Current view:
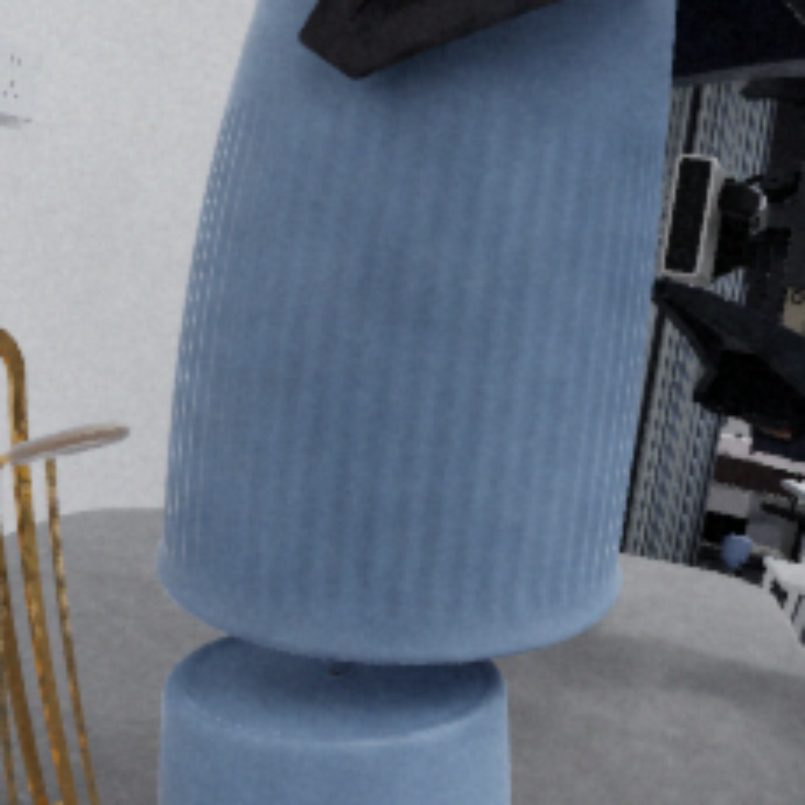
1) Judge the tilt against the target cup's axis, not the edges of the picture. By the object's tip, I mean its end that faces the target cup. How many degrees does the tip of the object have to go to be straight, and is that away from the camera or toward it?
12.3°, toward the camera
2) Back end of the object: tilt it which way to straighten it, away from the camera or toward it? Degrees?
Away from the camera, 12.3°
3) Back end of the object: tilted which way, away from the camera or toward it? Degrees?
Toward the camera, 12.3°
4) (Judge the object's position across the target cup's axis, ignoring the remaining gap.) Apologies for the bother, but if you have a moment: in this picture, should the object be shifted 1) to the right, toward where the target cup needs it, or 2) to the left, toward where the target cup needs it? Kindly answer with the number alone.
2
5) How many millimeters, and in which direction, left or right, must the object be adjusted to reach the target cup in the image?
8.5 mm, left
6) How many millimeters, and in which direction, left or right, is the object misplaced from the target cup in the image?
8.5 mm, right
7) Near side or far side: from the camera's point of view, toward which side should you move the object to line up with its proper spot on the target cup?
Near side
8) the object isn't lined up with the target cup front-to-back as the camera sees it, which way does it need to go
forward, toward the camera
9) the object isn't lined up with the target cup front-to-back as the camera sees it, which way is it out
back, away from the camera
